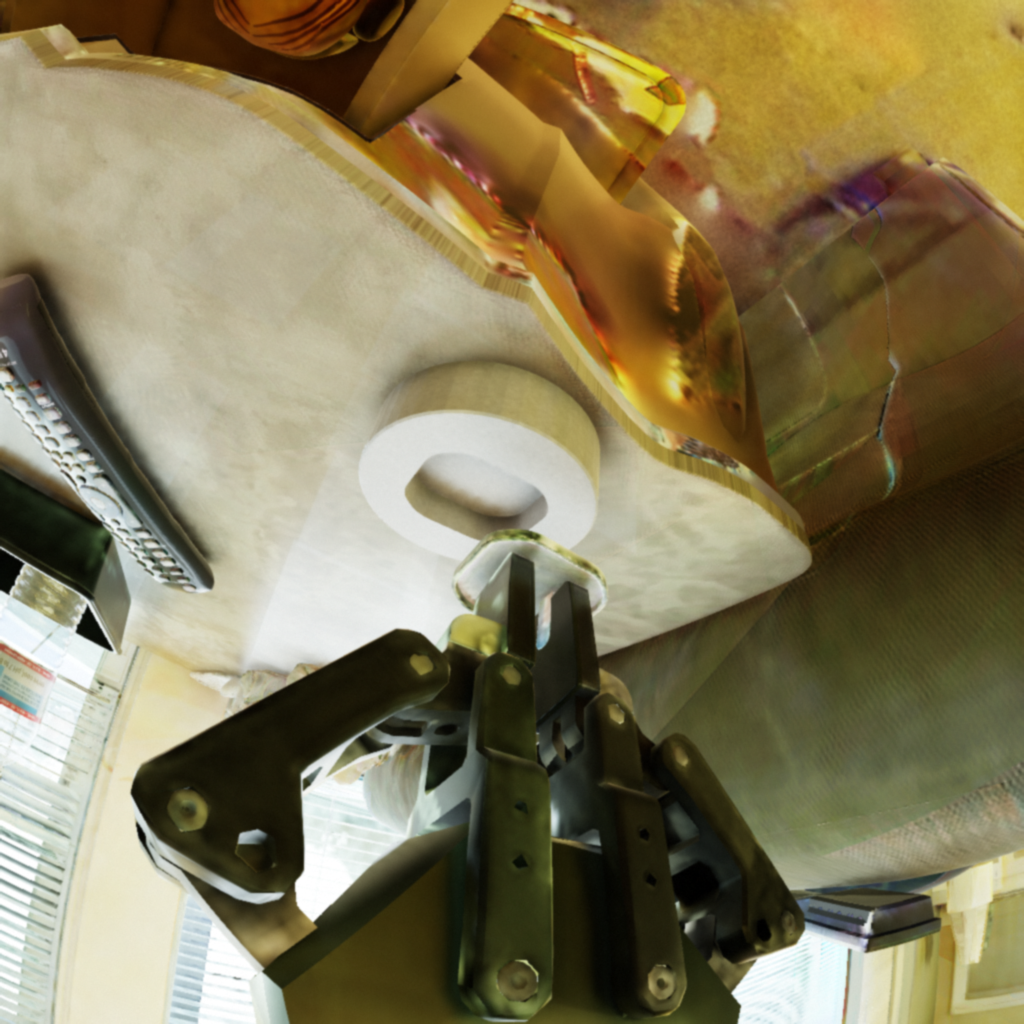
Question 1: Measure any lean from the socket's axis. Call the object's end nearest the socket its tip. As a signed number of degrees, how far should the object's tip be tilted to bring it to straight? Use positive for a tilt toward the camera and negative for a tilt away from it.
+14°
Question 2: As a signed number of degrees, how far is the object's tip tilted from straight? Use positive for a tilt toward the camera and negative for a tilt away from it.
-14°
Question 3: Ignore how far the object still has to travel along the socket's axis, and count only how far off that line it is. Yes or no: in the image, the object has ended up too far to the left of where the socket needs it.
No
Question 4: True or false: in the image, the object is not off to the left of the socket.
True
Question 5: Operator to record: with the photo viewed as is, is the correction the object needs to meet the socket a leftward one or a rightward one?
Leftward
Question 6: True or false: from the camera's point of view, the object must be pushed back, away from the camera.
True
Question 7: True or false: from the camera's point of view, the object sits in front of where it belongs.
True
